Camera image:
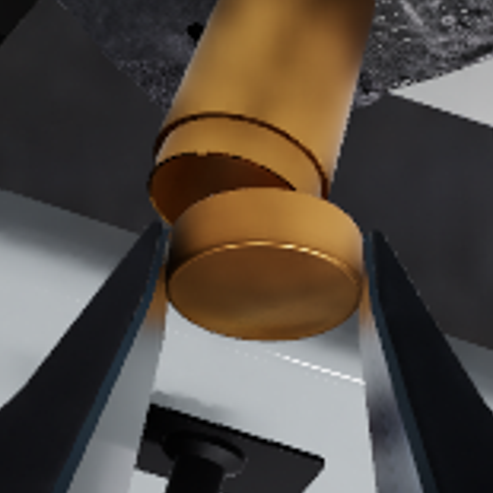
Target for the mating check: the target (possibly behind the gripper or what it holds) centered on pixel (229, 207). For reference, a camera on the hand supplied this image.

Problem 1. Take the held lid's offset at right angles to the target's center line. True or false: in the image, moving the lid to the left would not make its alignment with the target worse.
True
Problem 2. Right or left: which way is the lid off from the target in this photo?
It's off to the right.
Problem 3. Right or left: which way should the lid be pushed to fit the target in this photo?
It should be pushed to the left.
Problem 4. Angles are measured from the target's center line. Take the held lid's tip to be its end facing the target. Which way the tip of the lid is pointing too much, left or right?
It points too much to the left.
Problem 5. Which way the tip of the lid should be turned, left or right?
It should be turned to the right.
